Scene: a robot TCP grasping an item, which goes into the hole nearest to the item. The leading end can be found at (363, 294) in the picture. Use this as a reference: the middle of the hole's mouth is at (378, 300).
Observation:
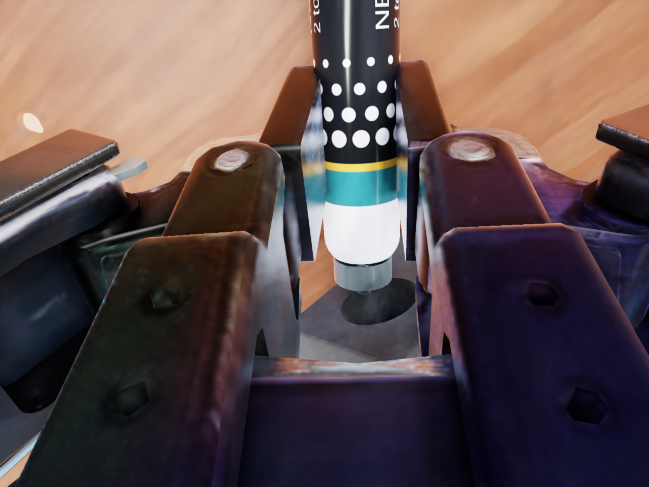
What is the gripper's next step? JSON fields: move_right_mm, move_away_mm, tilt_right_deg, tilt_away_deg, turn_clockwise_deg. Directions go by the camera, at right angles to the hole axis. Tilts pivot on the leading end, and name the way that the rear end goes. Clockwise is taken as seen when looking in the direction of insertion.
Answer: {"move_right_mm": 2.8, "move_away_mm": -2.5, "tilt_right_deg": -15, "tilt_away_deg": 0, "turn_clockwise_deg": 0}
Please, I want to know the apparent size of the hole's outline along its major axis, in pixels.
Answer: 80
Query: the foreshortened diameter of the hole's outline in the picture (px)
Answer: 42
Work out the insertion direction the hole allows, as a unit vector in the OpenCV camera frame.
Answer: [0.32, 0.86, 0.39]
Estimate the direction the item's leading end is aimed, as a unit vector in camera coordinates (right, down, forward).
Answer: [0.06, 0.92, 0.39]
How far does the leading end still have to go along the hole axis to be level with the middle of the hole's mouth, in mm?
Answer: 1.4 mm
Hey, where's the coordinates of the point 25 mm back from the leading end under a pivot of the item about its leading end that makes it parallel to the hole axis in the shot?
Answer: (329, 196)
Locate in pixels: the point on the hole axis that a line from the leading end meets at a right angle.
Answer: (377, 295)
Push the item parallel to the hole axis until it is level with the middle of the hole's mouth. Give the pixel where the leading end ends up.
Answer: (365, 298)
